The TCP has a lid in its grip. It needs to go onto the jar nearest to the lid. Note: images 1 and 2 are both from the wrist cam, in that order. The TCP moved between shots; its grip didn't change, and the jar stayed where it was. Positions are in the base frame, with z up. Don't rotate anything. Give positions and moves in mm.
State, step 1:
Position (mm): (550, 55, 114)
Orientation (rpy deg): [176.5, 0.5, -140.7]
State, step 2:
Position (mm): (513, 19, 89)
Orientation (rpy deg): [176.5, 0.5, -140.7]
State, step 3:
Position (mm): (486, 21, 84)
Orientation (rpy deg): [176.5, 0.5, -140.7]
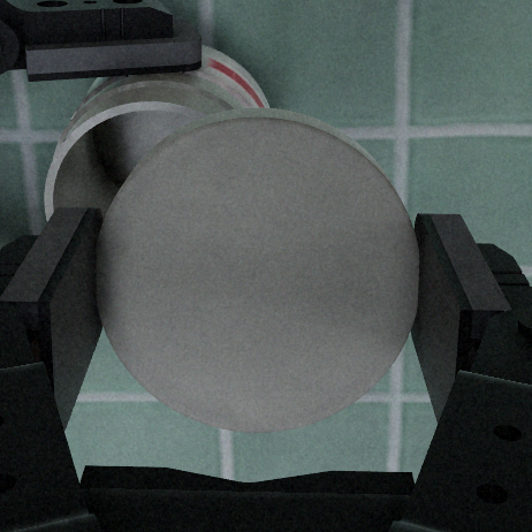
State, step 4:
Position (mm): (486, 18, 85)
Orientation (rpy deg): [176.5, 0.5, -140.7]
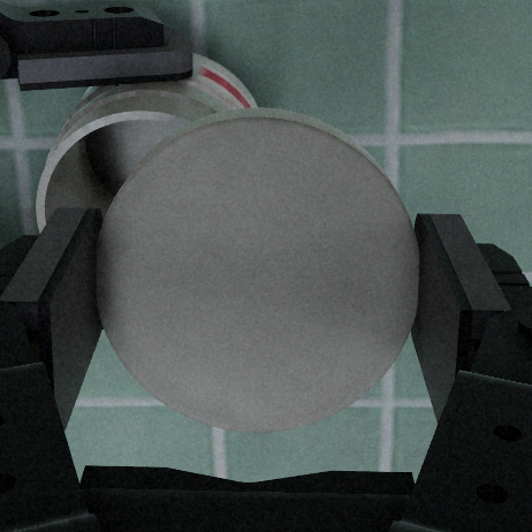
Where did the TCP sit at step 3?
(486, 21, 84)
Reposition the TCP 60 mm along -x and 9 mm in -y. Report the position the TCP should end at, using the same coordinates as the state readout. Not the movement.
(426, 9, 85)
